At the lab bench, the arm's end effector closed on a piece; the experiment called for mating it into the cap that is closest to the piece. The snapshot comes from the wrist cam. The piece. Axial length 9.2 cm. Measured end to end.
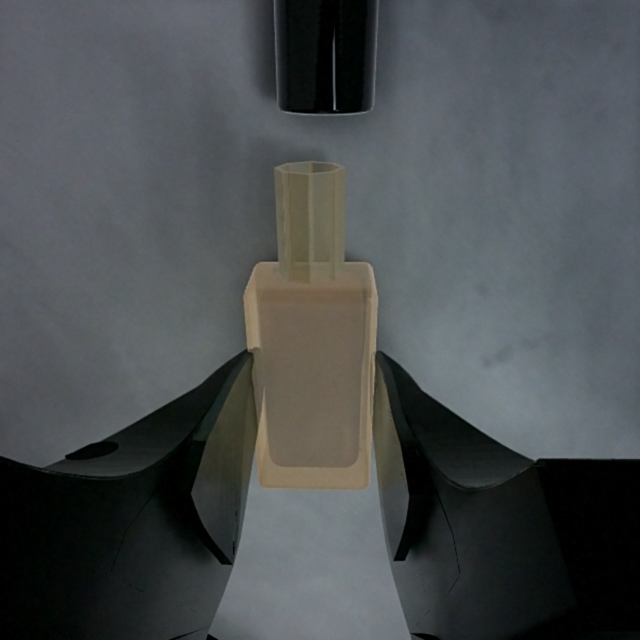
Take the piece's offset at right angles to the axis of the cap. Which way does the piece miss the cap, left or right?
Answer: left
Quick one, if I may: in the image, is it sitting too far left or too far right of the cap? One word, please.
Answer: left
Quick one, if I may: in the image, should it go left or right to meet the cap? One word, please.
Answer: right
